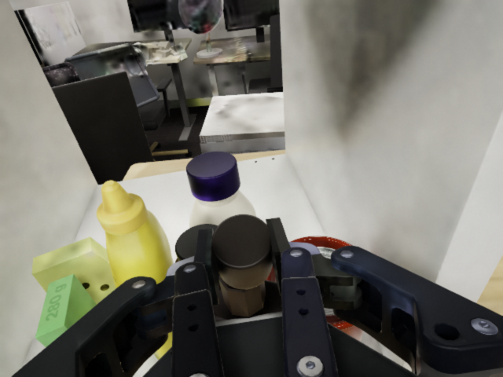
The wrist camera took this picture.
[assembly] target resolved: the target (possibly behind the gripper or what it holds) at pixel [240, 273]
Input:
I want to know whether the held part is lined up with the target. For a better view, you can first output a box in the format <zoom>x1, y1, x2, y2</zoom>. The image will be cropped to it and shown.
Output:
<zoom>180, 200, 290, 310</zoom>
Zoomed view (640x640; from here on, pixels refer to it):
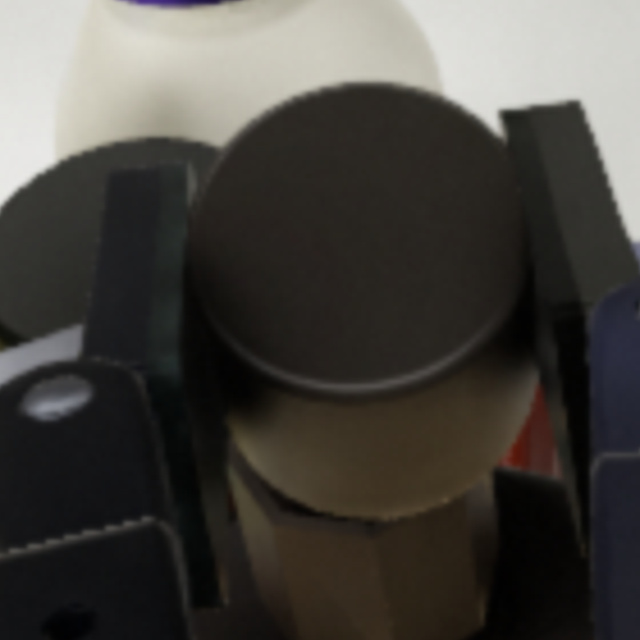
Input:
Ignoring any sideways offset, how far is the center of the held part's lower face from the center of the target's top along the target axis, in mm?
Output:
9.0 mm
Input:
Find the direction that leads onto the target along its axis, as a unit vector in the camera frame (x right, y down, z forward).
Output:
[0.10, 0.80, 0.59]
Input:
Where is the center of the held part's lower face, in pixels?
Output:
[378, 360]
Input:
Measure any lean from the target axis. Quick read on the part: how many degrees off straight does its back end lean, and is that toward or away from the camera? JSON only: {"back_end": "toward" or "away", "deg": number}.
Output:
{"back_end": "toward", "deg": 16}
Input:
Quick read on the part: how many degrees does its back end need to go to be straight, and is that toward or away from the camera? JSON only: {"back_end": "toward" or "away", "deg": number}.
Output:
{"back_end": "away", "deg": 16}
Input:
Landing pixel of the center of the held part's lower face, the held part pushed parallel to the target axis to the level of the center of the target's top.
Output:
[389, 422]
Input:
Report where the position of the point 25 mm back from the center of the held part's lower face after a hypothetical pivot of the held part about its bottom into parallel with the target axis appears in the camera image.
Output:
[345, 166]
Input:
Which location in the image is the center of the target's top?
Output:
[354, 426]
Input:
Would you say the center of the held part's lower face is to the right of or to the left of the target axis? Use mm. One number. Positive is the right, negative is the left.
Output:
+3.4
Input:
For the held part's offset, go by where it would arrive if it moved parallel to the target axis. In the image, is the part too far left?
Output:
No
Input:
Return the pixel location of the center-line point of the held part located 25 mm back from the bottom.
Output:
[359, 230]
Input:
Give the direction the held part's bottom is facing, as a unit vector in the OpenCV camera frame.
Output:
[0.05, 0.61, 0.79]
